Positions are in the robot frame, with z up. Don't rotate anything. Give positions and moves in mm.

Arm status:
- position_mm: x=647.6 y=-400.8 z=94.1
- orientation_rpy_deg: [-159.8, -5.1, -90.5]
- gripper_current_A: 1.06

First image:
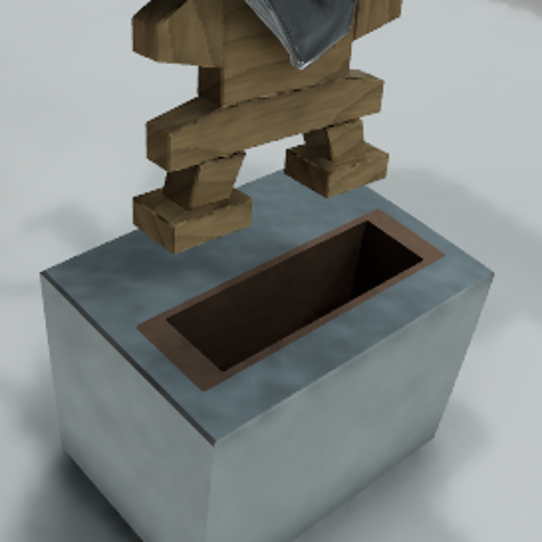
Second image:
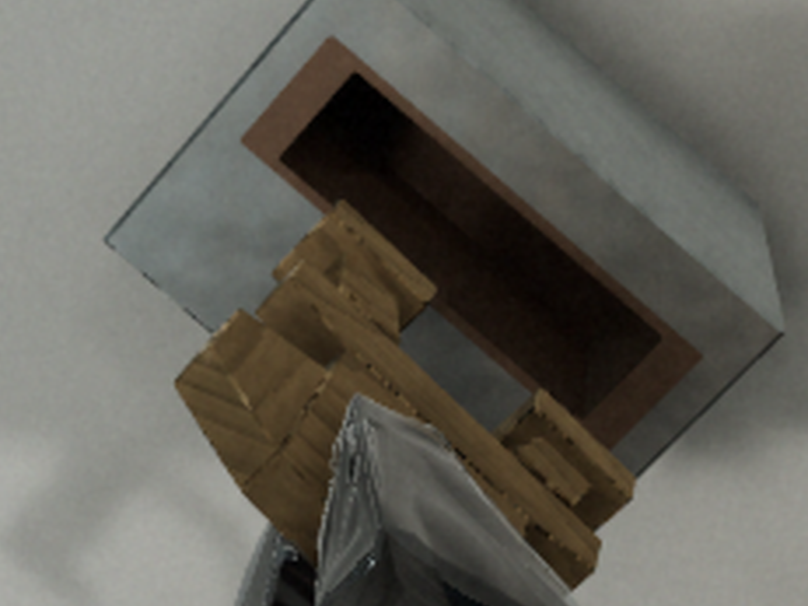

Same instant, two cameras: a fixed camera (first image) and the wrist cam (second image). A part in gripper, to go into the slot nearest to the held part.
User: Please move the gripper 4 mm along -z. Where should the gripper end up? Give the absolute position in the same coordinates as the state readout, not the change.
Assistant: x=647.6 y=-400.8 z=90.1
